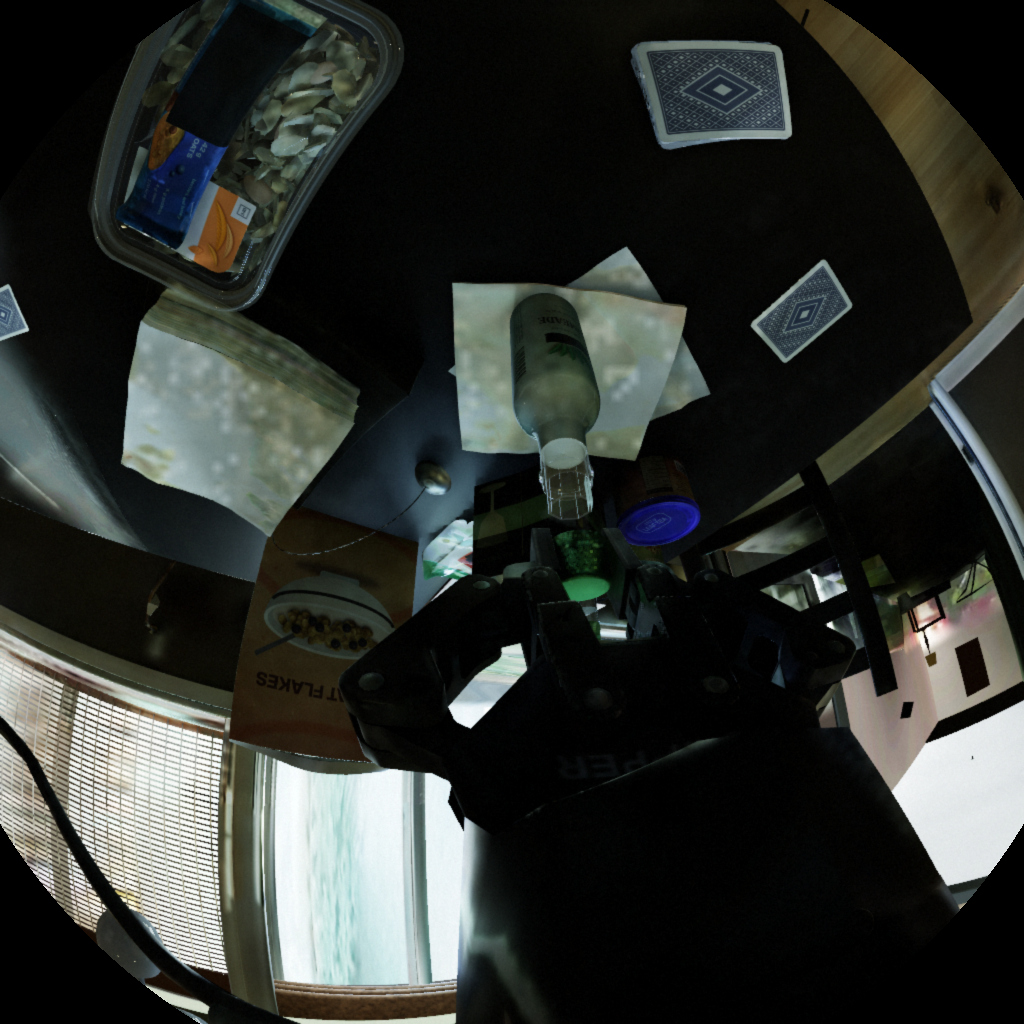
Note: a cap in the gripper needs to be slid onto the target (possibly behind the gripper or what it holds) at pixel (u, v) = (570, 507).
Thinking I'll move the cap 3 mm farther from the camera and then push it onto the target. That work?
Yes. It's already straight, so go ahead.
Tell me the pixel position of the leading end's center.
(575, 546)
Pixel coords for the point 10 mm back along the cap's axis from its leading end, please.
(578, 567)
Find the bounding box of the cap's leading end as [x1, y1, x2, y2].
[545, 529, 606, 561]
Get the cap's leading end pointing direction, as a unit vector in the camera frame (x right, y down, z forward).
[-0.04, -0.81, 0.58]
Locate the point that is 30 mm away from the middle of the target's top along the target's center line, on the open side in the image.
(577, 569)
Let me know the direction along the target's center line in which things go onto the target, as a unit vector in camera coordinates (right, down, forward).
[-0.02, -0.83, 0.55]
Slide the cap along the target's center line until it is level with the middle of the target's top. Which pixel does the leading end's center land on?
(570, 504)
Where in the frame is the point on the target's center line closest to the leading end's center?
(575, 549)
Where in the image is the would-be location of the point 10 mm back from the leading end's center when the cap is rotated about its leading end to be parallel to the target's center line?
(577, 568)
